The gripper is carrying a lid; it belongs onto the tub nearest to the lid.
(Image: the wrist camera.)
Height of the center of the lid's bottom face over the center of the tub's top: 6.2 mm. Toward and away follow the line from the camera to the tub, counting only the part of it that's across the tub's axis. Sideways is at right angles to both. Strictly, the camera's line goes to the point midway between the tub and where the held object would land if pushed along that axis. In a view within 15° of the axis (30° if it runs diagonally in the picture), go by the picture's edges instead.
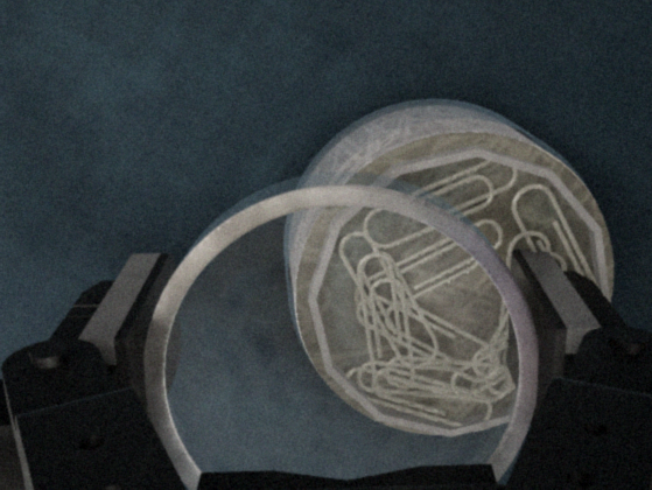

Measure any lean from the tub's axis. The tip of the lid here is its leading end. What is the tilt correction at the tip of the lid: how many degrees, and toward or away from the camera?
5.5° toward the camera

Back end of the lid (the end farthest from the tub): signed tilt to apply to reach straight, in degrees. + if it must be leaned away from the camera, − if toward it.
5.5°

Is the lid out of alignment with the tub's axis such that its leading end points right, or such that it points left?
Right

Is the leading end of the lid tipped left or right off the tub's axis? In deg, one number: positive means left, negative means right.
-3.3
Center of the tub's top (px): (463, 300)
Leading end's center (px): (342, 350)
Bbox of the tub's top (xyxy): [309, 149, 609, 436]
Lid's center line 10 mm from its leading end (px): (343, 375)
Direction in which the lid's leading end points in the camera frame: [-0.05, -0.22, 0.97]
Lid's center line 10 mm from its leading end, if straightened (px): (349, 378)
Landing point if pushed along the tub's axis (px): (339, 334)
